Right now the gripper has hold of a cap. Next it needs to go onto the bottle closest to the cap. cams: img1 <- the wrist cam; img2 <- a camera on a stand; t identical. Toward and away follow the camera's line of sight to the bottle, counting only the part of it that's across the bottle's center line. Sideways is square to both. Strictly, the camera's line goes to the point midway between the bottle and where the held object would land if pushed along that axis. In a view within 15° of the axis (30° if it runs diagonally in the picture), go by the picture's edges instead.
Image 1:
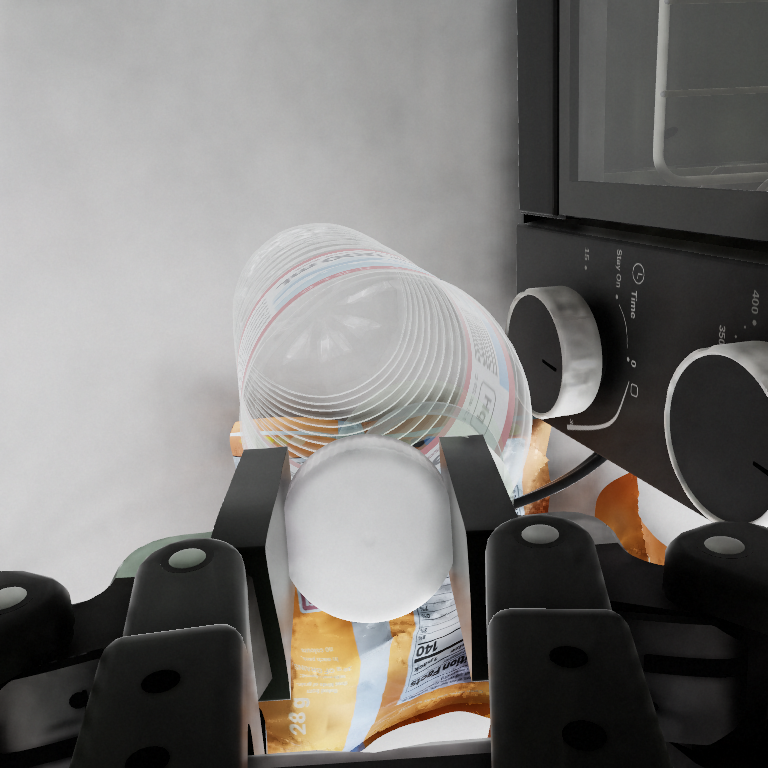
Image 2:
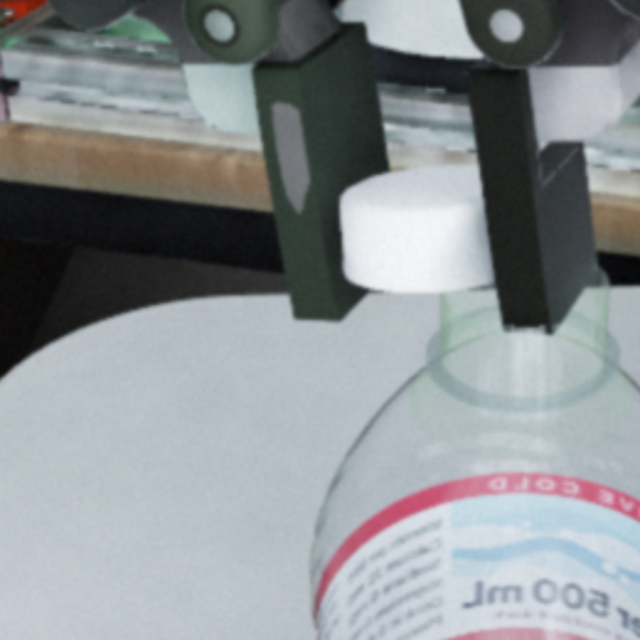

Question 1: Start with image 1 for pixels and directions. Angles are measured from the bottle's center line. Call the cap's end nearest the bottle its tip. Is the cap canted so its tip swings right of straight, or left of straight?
Right
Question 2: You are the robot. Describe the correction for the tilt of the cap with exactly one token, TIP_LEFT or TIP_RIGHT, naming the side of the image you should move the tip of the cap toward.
TIP_LEFT
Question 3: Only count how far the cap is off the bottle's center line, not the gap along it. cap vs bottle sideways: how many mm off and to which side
11.8 mm, left
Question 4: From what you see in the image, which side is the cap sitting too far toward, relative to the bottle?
The left
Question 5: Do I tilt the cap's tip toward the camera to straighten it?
Yes.
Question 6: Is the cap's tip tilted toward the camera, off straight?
No.
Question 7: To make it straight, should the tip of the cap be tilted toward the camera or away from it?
The tip should be tilted 12° toward the camera.
